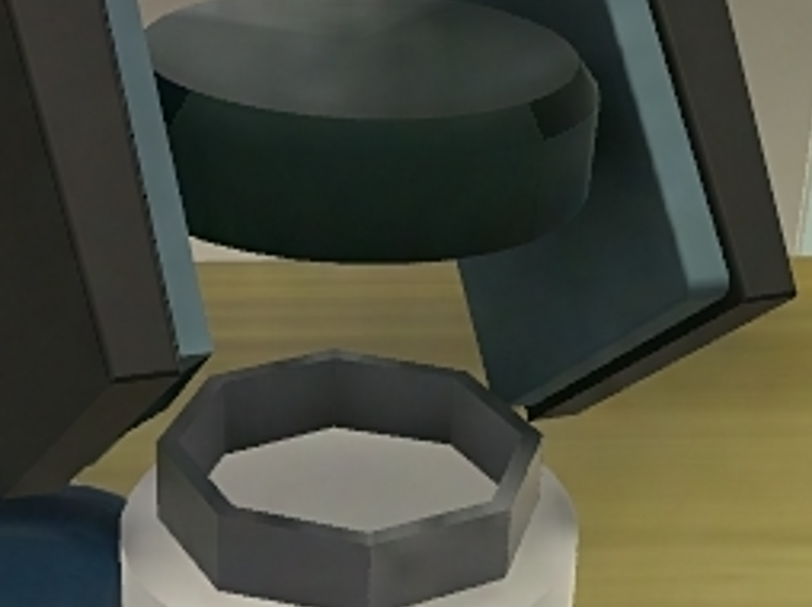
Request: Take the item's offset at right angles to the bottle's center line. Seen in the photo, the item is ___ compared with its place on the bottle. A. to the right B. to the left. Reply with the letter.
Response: B

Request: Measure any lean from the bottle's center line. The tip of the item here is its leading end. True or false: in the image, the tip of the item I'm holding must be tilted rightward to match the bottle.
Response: True

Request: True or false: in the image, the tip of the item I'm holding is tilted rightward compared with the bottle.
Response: False

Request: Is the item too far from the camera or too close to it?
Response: Too far from the camera, by 2 mm.
